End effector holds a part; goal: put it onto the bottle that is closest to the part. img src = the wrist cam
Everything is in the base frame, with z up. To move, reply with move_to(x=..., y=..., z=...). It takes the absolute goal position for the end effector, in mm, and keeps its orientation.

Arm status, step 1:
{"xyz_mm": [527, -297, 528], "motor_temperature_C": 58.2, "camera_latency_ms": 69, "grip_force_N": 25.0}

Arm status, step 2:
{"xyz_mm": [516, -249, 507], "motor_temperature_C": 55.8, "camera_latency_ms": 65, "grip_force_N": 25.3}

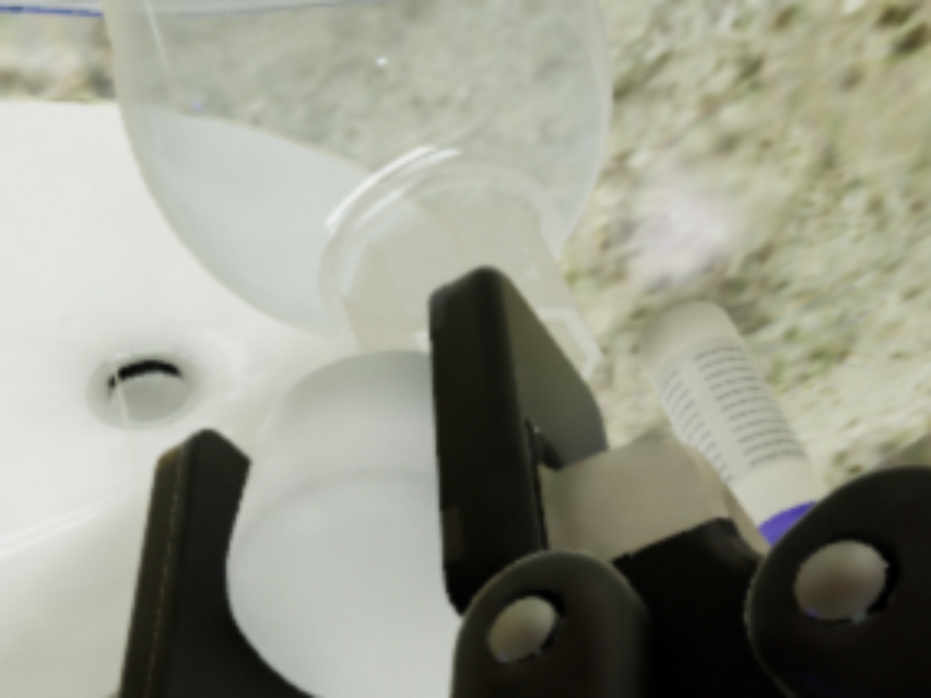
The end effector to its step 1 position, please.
move_to(x=527, y=-297, z=528)

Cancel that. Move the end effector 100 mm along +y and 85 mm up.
move_to(x=516, y=-149, z=592)
